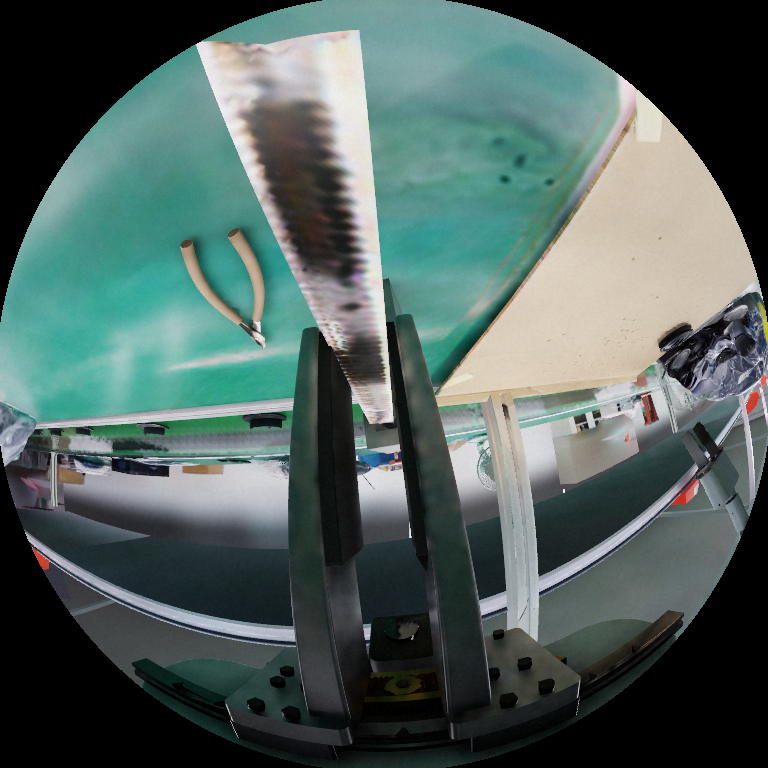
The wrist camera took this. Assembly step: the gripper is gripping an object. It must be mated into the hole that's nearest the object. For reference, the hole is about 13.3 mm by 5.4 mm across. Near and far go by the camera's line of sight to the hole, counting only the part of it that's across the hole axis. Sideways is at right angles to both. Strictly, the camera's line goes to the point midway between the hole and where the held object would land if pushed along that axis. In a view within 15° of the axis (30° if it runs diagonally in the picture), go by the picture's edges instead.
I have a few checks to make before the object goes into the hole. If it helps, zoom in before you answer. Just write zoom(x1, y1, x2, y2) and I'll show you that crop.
zoom(330, 360, 430, 460)
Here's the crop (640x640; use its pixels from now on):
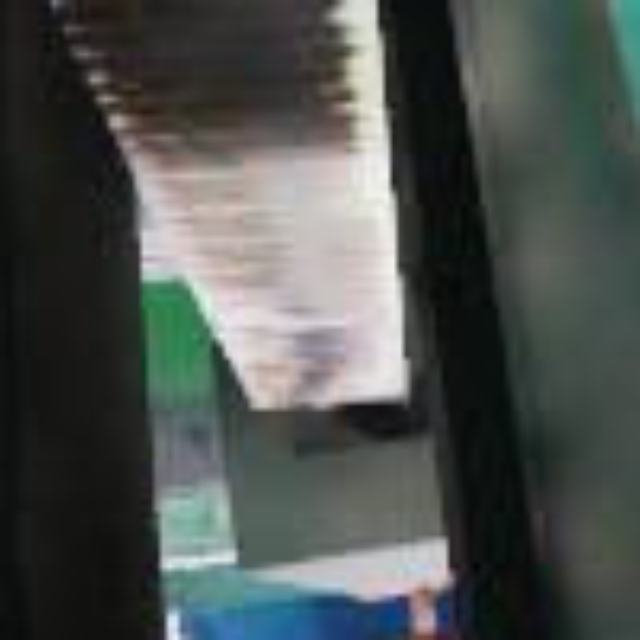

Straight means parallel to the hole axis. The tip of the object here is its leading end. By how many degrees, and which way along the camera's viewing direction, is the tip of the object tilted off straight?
8.1° away from the camera

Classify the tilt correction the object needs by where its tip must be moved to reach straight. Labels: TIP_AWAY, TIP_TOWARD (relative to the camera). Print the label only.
TIP_TOWARD

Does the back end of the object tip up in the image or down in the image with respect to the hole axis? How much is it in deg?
Up, 10.0 degrees

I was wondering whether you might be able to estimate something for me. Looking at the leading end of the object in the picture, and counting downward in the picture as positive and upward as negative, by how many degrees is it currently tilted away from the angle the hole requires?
+10.0°

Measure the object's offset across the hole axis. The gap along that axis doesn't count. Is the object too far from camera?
Yes

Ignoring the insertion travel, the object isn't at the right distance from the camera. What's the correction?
Bring it closer to the camera.

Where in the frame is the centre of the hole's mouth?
[368, 411]

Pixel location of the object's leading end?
[328, 375]

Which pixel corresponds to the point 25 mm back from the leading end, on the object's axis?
[305, 284]

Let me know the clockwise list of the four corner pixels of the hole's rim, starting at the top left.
[286, 393], [444, 363], [454, 429], [294, 458]

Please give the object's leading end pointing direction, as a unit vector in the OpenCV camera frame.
[0.05, 0.36, 0.93]

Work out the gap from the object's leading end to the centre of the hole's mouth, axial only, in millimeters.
2.7 mm

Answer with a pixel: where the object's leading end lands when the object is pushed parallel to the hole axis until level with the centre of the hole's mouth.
[337, 381]

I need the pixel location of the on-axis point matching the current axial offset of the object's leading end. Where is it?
[360, 407]
